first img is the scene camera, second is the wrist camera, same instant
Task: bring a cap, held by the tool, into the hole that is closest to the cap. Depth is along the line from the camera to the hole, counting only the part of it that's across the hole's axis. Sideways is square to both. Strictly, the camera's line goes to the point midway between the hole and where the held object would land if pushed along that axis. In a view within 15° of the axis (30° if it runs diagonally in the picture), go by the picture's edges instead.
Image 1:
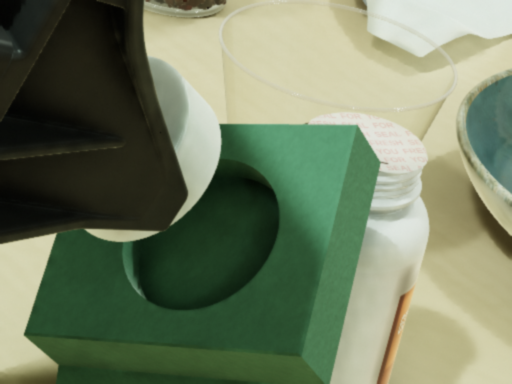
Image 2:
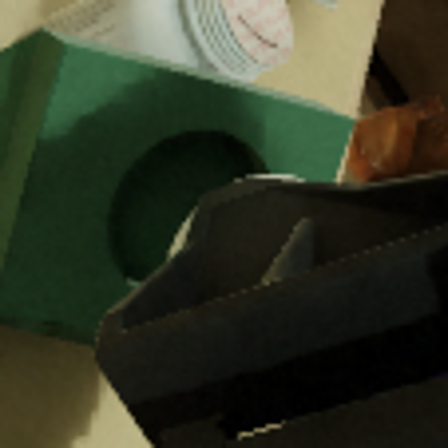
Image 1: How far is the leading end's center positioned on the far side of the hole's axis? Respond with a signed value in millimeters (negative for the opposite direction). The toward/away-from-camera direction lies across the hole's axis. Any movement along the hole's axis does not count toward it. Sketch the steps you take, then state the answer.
Image 1: leading end at [143, 163], hole at [199, 232]
Image 2: leading end at [259, 269], hole at [194, 218]
Let g be the gap along the axis, d the offset away from image 1's camera, and s the offset to the right in image 1
s ≈ 0.6 mm
In image 1 it looks 22.4 mm out along the axis: 0.62 g + 0.79 d = 22.4
In image 2 it looks 18.3 mm out along the axis: 0.51 g - 0.83 d + 0.21 s = 18.3
Solving: g = 35.9 mm, d = 0.2 mm
Answer: 0.2
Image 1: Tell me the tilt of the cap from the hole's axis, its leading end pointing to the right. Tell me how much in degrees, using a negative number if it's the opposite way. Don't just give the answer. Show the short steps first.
Leading end at [143, 163]
10 mm back along its center line: [123, 144]
If it were straight, that would be at [126, 143]
The difference has a component of 2.5 px to the left
At about 4.05 px/mm, that's 2.5 / 4.05 = 0.6 mm
Its tail end leans asin(0.6 / 10) = 3° that way, so its leading end points to the right
Answer: 3
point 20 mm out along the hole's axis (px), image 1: [168, 196]
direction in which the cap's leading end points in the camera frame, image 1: [0.44, 0.47, 0.77]
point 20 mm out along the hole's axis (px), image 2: [227, 246]
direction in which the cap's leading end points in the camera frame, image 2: [-0.42, -0.33, 0.84]
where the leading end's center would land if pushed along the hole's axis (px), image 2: [195, 215]
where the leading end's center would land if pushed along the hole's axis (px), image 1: [200, 230]
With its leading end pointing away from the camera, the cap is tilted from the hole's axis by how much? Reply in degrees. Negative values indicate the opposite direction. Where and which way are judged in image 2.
3
